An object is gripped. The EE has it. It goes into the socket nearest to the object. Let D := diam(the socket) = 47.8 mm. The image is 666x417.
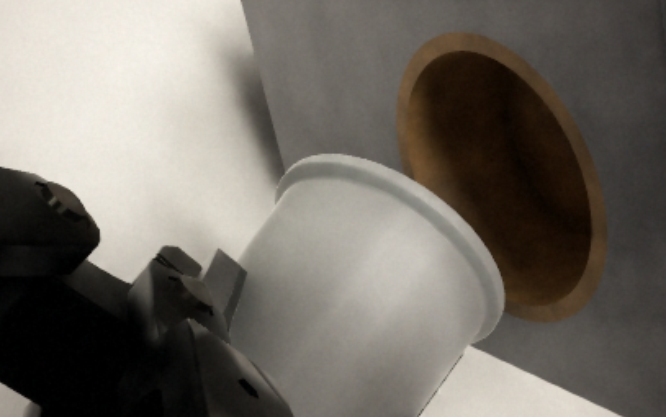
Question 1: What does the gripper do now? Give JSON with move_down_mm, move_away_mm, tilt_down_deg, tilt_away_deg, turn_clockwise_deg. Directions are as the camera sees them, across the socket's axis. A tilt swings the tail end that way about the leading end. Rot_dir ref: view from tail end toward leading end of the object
{"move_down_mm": -3.3, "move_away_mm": -12.8, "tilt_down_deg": -24, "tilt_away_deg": 7, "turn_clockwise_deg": 0}
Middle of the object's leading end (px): [388, 249]
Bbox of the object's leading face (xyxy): [282, 152, 505, 336]
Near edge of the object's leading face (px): [458, 211]
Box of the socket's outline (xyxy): [406, 50, 591, 306]
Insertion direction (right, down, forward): [0.84, -0.37, 0.40]
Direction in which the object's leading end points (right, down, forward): [0.54, -0.69, 0.48]
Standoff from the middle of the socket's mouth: 17.3 mm
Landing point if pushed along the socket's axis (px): [462, 214]
